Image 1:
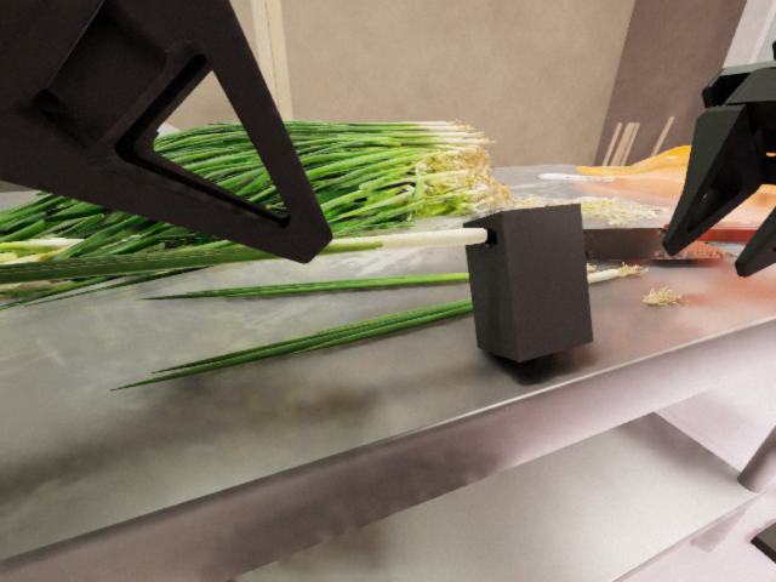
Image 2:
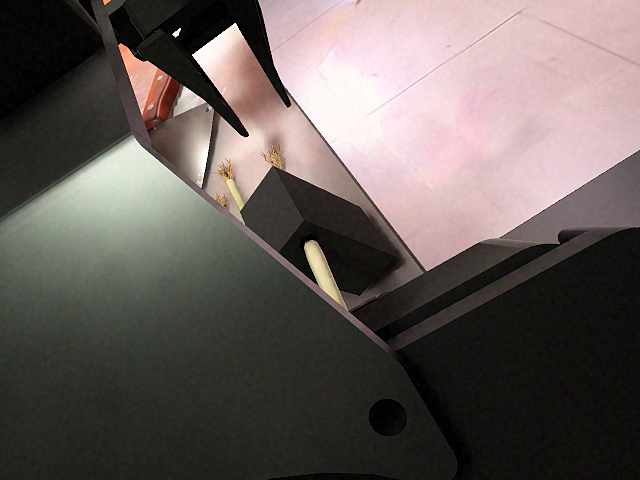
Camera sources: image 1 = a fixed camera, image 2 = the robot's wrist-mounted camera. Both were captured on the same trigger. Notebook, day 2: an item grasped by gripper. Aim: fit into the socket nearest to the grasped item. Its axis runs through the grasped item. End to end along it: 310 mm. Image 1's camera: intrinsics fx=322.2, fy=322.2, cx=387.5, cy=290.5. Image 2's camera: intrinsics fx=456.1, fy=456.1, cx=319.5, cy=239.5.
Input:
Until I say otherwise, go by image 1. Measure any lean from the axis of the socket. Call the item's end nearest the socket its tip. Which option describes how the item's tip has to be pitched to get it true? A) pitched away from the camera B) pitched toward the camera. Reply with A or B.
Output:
A
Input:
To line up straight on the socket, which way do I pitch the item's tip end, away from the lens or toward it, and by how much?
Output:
Away from the lens, 3°
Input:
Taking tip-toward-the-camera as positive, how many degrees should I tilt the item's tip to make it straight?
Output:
-3 degrees
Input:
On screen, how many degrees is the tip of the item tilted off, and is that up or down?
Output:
2°, down
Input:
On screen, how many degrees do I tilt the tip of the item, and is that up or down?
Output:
2°, up
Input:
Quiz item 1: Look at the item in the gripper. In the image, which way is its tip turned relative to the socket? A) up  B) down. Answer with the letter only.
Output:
B
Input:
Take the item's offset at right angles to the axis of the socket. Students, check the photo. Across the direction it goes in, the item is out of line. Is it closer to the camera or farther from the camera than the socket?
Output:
Closer
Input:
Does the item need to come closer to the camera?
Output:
No.
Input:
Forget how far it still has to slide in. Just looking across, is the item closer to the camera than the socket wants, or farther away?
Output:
closer
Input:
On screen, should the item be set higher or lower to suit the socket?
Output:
lower
